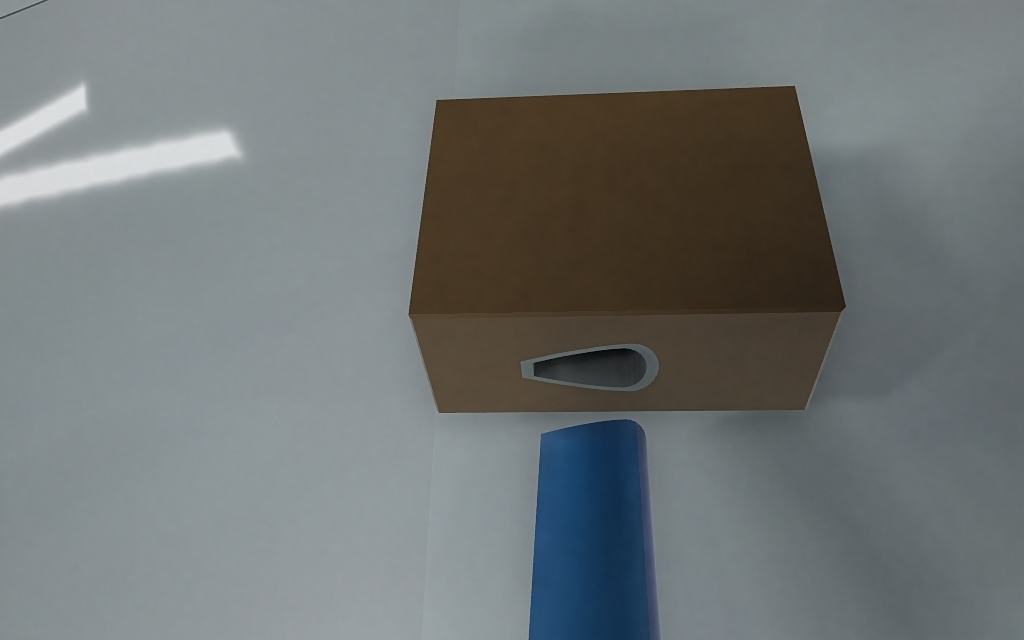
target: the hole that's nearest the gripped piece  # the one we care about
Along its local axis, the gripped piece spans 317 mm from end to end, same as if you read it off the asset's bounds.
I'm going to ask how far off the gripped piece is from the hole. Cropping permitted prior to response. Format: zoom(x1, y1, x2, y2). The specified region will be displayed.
zoom(400, 130, 910, 640)
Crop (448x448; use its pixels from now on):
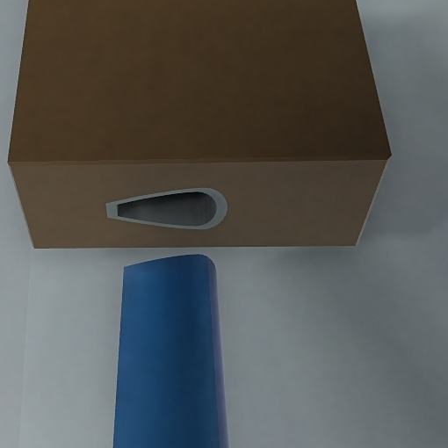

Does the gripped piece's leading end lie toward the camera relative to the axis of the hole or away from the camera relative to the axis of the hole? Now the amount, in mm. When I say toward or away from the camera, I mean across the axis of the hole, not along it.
toward, 2 mm

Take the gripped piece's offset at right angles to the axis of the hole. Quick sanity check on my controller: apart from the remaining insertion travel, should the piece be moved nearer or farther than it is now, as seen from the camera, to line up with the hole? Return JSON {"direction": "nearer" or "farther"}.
{"direction": "farther"}

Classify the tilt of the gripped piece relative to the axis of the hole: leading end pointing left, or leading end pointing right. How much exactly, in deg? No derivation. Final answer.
right, 1 degree

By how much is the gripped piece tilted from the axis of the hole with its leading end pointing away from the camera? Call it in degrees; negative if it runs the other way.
17

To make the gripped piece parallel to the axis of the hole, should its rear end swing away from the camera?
yes

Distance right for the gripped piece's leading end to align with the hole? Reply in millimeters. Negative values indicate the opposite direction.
0
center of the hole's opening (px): (166, 209)
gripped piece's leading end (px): (170, 273)
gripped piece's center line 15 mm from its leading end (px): (170, 357)
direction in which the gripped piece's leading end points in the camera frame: [0.07, -0.60, 0.80]
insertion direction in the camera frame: [0.04, -0.81, 0.58]
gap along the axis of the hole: 12 mm
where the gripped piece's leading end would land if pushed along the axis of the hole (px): (168, 204)
